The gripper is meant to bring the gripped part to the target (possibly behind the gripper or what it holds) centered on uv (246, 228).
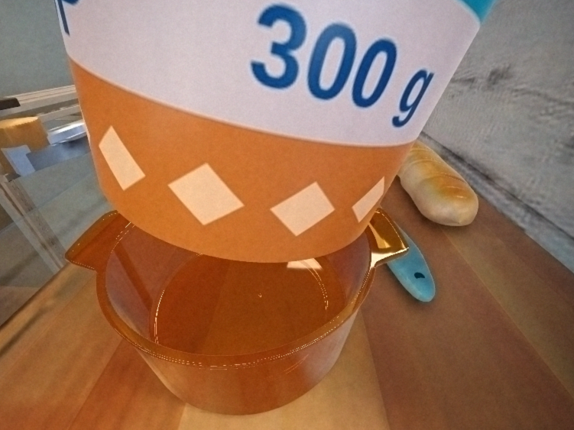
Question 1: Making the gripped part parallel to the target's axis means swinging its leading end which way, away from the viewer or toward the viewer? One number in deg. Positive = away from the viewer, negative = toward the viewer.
-4
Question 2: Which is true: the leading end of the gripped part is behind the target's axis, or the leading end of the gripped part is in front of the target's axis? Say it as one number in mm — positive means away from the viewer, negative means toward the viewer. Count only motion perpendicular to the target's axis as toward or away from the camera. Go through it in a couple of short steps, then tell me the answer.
Leading end at (251, 167), target at (246, 228)
Gap along the axis ≈ 24.5 mm
Pushed straight in, it lands at (256, 237)
Its miss has a component of 10.1 px toward the viewer
Scale that way ≈ 1.93 px/mm
Offset = 10.1 / 1.93 = 5.2 mm
So: -5.2
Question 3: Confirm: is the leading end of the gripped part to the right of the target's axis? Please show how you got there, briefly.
Leading end at (251, 167), target at (246, 228)
Gap along the axis ≈ 24.5 mm
Pushed straight in, it lands at (256, 237)
Its miss has a component of 9.7 px to the right
Scale that way ≈ 3.08 px/mm
Offset = 9.7 / 3.08 = 3.1 mm
So: yes
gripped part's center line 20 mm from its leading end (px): (265, 85)
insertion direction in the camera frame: [-0.02, 0.83, 0.56]
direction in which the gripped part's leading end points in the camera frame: [-0.23, 0.78, 0.58]
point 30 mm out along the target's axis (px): (237, 140)
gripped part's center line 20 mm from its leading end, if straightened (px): (245, 81)
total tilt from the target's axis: 13°
